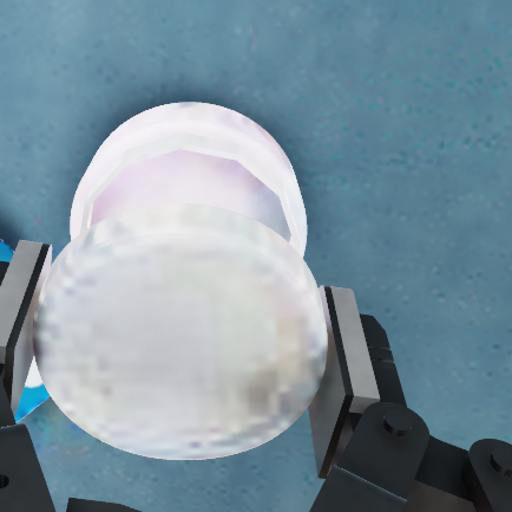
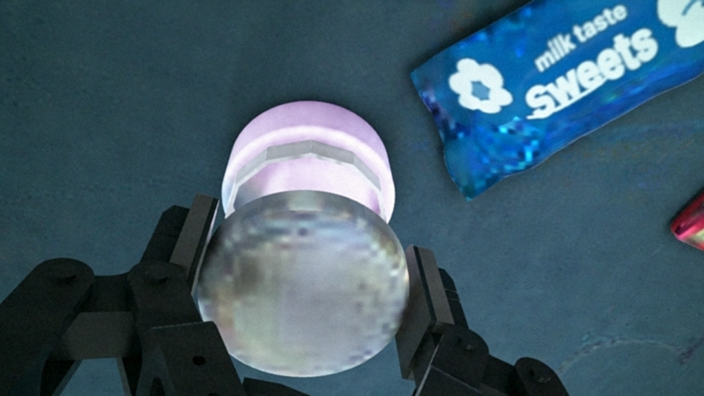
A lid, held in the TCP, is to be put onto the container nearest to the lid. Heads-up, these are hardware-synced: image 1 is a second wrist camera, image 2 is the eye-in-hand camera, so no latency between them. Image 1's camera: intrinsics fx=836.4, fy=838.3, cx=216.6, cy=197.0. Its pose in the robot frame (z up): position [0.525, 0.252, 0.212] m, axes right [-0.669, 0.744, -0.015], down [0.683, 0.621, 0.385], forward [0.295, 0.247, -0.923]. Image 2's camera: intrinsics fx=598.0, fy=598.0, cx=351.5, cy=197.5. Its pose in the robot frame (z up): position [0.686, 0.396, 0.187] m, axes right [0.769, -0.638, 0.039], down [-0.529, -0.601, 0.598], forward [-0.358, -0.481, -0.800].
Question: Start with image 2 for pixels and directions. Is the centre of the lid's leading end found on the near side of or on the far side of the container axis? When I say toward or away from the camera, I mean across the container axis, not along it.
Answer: Near side

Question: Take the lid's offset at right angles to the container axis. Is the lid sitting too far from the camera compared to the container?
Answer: No

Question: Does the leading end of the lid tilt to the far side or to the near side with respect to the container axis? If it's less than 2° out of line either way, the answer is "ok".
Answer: Far side

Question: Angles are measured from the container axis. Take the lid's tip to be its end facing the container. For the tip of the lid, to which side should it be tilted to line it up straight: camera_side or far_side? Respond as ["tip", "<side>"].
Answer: ["tip", "camera_side"]
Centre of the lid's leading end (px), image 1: [182, 326]
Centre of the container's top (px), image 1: [188, 249]
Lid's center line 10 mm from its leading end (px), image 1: [179, 357]
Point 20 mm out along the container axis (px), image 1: [183, 289]
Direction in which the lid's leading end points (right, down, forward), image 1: [0.01, -0.49, 0.87]
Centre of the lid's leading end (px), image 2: [305, 279]
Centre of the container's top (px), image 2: [306, 221]
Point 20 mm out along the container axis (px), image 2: [305, 262]
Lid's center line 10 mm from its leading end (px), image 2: [304, 301]
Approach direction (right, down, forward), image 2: [-0.04, -0.60, 0.80]
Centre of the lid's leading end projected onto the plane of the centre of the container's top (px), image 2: [307, 214]
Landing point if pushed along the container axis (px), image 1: [188, 260]
